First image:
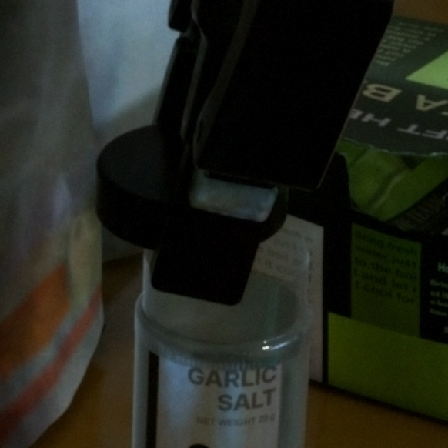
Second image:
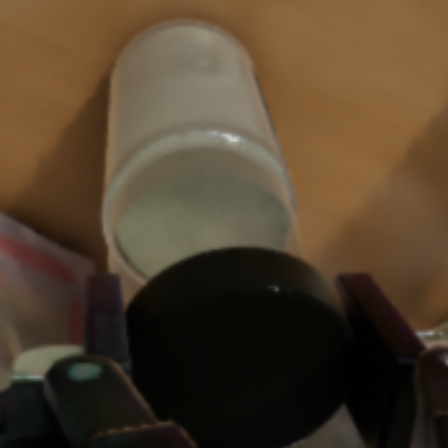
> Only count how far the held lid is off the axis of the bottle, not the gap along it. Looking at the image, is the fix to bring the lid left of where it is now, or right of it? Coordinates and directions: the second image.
The fix is to bring it left.

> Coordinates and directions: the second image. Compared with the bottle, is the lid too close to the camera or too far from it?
Too far
